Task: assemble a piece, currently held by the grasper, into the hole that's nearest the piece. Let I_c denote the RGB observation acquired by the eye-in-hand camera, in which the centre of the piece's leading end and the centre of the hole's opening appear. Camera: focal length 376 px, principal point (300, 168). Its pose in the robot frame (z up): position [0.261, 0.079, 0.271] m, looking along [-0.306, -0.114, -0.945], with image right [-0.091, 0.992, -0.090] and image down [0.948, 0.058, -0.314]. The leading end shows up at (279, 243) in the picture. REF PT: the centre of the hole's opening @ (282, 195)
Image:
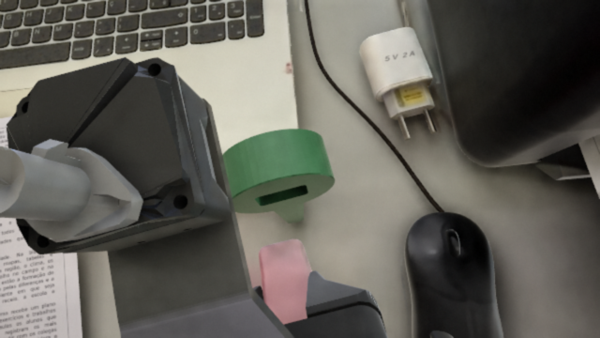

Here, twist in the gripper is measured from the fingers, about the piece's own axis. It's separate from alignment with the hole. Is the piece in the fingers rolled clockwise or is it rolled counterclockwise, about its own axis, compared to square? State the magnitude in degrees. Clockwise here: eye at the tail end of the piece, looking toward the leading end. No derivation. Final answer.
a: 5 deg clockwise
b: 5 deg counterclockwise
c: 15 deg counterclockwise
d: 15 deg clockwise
a

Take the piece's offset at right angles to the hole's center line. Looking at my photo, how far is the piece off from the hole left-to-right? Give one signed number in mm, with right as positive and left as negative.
-6.9 mm

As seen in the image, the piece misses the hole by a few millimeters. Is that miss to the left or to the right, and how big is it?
To the left, 6.9 mm

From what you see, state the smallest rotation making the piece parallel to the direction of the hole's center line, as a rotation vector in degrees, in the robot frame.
[0, -1, 0]

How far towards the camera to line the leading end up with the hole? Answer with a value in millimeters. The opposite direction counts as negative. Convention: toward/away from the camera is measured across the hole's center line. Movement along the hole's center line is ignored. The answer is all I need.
-0.6

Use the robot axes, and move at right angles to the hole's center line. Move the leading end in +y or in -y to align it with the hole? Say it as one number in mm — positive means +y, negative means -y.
6.5

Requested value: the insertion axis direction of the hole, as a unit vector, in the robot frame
[-0.94, -0.33, 0.00]

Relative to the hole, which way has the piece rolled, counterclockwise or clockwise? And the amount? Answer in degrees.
Clockwise, 2 deg

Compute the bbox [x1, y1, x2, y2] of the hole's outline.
[253, 184, 308, 206]

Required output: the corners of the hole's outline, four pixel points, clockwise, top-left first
(253, 198), (306, 184), (308, 193), (260, 206)

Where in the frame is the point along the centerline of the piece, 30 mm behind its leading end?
(293, 304)

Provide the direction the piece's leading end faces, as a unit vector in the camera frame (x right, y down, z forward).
[-0.24, -0.92, 0.31]

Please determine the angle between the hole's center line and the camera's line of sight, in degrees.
74 deg

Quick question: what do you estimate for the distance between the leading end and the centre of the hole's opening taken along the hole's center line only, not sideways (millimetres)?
24.2 mm

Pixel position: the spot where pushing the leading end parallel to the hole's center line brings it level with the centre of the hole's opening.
(269, 198)

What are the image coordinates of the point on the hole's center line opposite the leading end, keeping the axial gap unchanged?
(293, 240)
